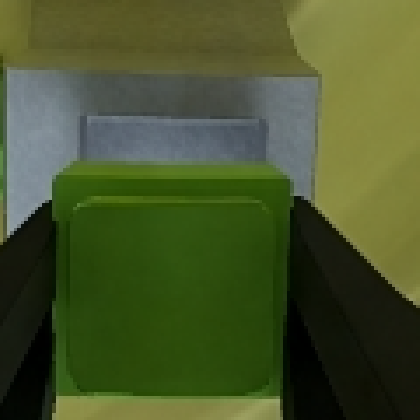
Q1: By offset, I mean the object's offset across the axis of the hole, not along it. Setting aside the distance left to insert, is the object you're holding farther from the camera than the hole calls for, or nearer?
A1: Farther

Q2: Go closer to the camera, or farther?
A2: Closer.

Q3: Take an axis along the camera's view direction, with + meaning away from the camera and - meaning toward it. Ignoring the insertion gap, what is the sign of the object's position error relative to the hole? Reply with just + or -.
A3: +

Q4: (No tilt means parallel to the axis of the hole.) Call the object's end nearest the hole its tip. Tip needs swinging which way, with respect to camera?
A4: Toward the camera.
